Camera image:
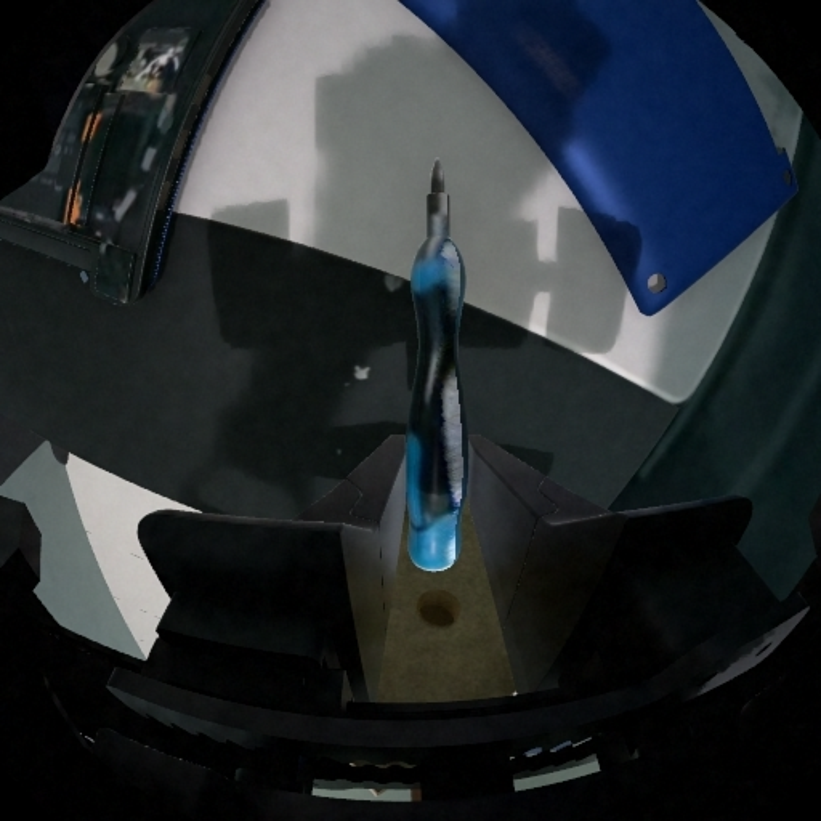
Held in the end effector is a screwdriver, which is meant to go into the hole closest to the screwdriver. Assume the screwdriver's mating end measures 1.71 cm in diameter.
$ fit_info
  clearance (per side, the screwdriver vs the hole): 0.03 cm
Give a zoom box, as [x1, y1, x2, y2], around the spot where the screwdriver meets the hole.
[270, 350, 610, 690]
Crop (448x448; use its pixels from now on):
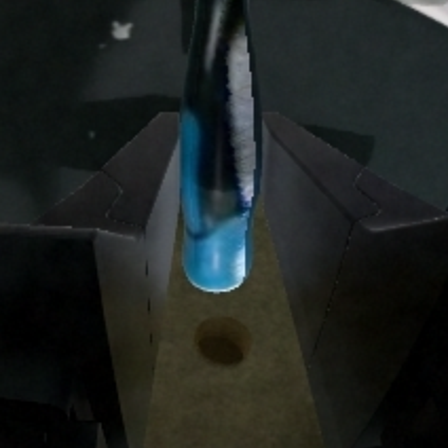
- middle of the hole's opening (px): x=223, y=340
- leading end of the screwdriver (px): x=216, y=277
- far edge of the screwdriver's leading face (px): x=222, y=261
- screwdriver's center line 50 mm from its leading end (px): x=222, y=87
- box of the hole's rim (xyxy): [193, 315, 252, 365]
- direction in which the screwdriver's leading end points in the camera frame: [0.00, 0.96, 0.28]
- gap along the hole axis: 30.7 mm
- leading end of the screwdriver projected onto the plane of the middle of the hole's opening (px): x=200, y=338
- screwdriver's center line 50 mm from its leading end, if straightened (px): x=256, y=114
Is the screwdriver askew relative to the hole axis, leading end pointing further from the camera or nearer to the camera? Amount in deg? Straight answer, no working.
nearer, 11°
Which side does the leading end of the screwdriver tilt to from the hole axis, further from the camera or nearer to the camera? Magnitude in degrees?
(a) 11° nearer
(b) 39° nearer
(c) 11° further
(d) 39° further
a
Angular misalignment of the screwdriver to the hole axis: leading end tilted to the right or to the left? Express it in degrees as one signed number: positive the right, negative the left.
+10
